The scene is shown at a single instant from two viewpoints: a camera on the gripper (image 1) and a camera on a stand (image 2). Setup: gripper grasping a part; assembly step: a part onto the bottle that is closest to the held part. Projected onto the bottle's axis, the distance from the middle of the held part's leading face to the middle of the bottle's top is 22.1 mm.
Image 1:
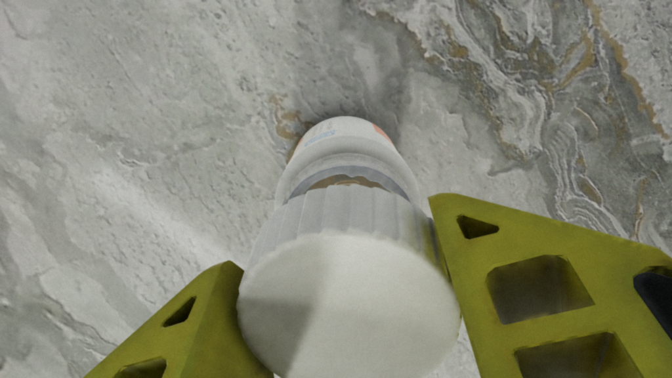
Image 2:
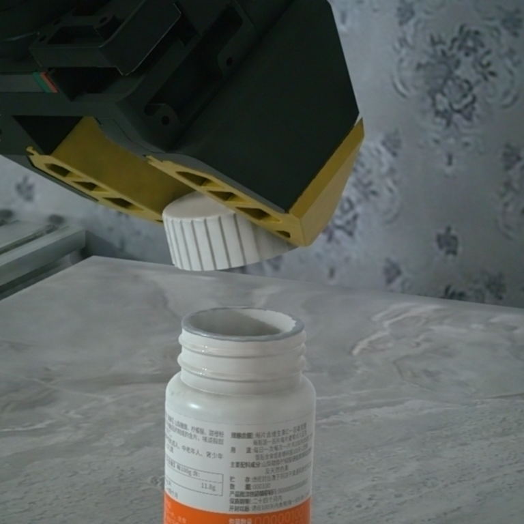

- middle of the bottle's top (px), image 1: (348, 233)
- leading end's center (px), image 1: (350, 271)
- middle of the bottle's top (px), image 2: (242, 321)
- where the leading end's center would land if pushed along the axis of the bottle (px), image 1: (348, 234)
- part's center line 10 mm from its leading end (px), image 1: (348, 304)

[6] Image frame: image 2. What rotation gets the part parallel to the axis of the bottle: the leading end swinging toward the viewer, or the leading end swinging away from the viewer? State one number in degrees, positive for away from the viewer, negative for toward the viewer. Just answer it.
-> -1.6

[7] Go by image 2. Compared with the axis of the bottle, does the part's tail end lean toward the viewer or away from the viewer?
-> toward
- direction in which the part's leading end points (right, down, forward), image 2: [0.22, 0.94, 0.25]
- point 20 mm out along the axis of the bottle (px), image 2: (244, 253)
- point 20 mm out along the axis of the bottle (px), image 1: (350, 266)
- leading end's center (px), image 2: (244, 246)
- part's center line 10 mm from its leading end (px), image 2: (236, 213)
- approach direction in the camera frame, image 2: [-0.03, 0.97, 0.23]

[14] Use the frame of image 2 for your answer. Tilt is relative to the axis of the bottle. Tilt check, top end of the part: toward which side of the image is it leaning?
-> Left

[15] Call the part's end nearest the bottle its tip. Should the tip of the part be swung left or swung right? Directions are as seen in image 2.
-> It should be swung left.
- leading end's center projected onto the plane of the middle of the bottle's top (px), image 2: (242, 321)

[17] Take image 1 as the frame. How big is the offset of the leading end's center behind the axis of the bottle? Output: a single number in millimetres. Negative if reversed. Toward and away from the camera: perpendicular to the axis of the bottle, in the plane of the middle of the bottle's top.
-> 0.2

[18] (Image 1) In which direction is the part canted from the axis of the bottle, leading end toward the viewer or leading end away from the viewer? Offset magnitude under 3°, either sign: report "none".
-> toward

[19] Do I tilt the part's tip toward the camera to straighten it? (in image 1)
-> No.
